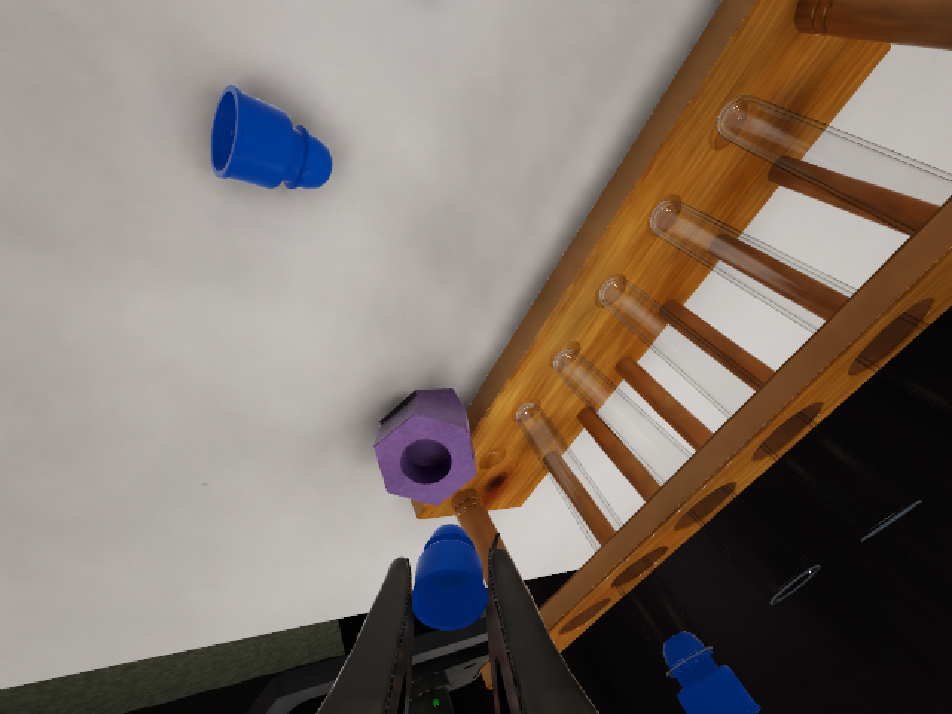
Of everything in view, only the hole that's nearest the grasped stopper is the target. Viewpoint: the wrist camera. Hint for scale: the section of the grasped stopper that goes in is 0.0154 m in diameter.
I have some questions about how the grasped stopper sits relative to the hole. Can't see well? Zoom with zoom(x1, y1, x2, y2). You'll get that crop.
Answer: zoom(290, 370, 570, 650)
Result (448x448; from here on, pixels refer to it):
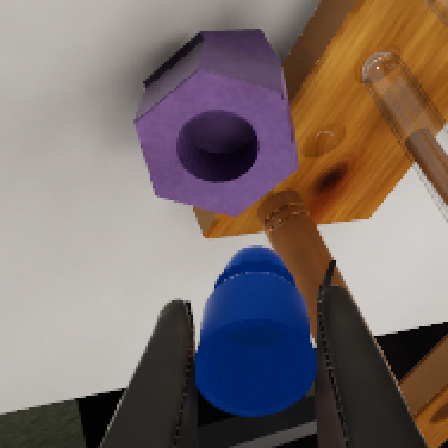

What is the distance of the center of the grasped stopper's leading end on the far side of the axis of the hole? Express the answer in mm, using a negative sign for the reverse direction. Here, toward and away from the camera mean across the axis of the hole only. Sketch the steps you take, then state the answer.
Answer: Leading end at (255, 265), hole at (217, 147)
Gap along the axis ≈ 40.1 mm
Pushed straight in, it lands at (256, 136)
Its miss has a component of 12.6 px toward the camera
Scale that way ≈ 4.08 px/mm
Offset = 12.6 / 4.08 = 3.1 mm
Answer: -3.1

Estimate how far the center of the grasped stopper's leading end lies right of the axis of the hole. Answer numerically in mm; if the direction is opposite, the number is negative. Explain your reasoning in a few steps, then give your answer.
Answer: Leading end at (255, 265), hole at (217, 147)
Gap along the axis ≈ 40.1 mm
Pushed straight in, it lands at (256, 136)
Its miss has a component of 37.9 px right
Scale that way ≈ 4.62 px/mm
Offset = 37.9 / 4.62 = 8.2 mm
Answer: 8.2
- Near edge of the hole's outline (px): (219, 110)
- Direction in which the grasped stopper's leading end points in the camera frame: [-0.06, -0.29, 0.96]
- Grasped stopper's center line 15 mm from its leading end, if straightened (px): (254, 340)
